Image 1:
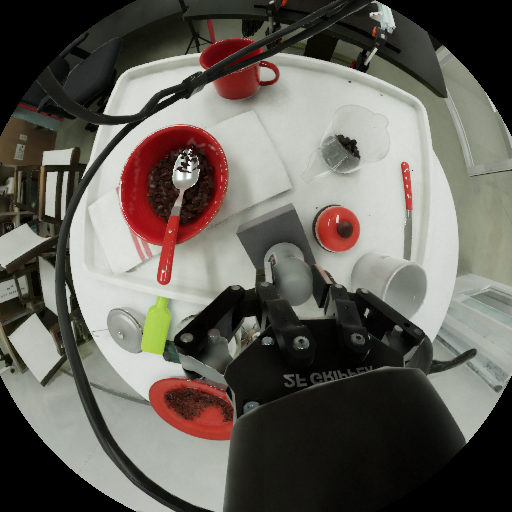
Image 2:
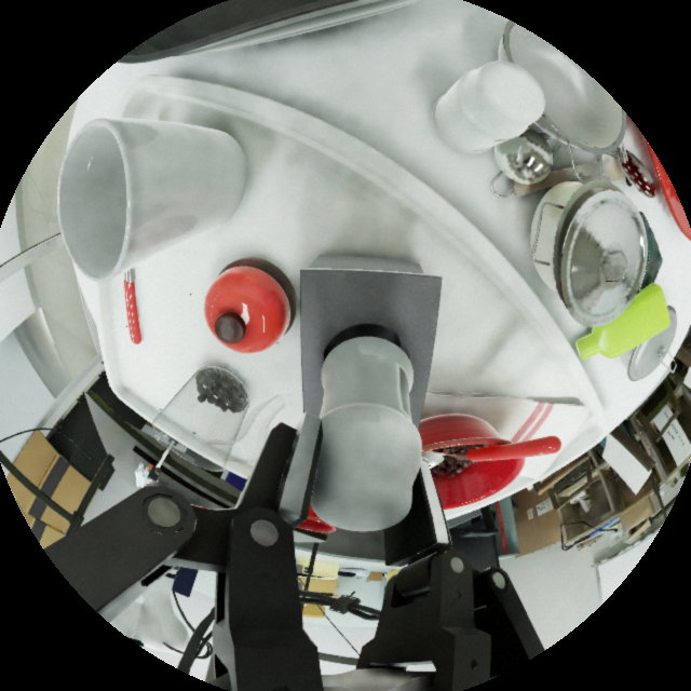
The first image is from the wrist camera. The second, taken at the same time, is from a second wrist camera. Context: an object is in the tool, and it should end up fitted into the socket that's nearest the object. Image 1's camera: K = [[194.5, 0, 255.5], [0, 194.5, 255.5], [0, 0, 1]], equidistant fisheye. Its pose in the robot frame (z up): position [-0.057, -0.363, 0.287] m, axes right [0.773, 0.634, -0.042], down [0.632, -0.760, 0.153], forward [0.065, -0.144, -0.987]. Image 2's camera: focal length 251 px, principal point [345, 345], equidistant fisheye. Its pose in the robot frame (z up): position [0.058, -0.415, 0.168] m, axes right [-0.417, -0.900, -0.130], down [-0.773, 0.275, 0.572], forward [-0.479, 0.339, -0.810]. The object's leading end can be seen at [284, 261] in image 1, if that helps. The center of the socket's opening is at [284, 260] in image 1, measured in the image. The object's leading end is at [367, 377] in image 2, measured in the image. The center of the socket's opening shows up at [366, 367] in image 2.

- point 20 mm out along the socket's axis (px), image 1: [285, 269]
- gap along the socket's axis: 6.5 mm

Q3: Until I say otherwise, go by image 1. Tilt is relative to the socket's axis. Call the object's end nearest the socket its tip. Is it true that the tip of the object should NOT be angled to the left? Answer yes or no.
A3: yes

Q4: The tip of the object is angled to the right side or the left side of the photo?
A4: It is angled to the left side.

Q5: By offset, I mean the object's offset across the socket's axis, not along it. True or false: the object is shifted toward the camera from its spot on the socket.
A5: True

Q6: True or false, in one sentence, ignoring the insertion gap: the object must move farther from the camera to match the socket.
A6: True, it must move farther from the camera.

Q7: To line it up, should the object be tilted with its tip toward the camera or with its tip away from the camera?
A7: Tilt it 9° with its tip toward the camera.
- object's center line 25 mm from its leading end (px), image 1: [287, 270]
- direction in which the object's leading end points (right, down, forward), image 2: [0.09, -0.44, 0.89]
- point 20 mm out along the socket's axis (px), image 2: [370, 386]
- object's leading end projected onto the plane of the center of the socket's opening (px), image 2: [365, 371]
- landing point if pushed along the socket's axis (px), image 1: [283, 259]
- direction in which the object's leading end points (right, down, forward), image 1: [0.00, -0.31, 0.95]
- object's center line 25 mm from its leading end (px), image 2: [365, 411]

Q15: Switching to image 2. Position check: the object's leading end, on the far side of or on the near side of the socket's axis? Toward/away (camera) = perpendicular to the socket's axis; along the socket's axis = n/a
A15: far side

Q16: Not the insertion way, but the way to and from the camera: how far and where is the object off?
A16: 2.2 mm too far from the camera
